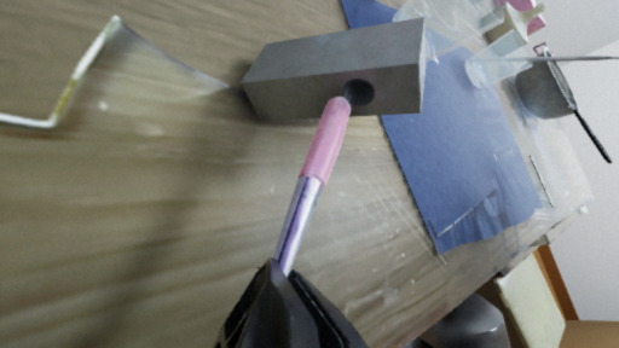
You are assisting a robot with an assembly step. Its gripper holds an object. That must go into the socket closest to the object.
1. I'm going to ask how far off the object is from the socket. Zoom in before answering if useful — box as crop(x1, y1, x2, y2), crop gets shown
crop(290, 40, 420, 170)
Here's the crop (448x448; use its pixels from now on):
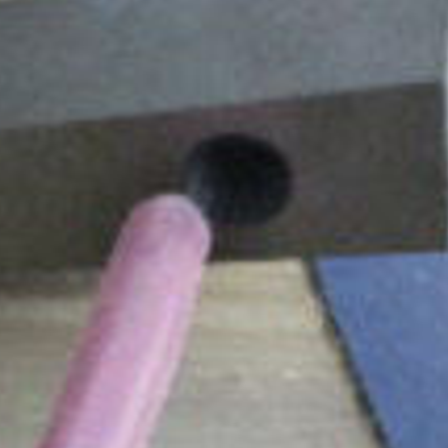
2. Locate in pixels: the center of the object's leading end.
(175, 212)
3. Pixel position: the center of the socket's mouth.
(236, 181)
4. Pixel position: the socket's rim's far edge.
(221, 224)
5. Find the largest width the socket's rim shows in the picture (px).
114
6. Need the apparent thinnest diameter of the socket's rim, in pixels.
92
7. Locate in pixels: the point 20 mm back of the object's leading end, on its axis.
(133, 325)
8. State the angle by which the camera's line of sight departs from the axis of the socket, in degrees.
38
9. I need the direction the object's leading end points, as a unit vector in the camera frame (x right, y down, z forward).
[0.29, -0.78, 0.55]
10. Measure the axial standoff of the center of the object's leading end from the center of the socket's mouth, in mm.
5
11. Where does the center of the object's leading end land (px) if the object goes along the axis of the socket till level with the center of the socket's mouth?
(184, 184)
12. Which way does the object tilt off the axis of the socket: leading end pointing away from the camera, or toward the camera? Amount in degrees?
1° toward
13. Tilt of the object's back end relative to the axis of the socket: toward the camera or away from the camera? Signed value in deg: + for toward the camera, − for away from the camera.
-1
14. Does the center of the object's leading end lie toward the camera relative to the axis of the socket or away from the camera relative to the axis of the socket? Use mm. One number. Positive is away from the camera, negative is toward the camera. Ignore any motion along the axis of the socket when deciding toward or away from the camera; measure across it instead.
3
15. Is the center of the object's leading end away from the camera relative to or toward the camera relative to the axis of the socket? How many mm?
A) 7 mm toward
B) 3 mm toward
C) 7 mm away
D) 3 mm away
D
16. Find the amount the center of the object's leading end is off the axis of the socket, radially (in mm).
7
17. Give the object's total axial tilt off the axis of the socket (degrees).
2
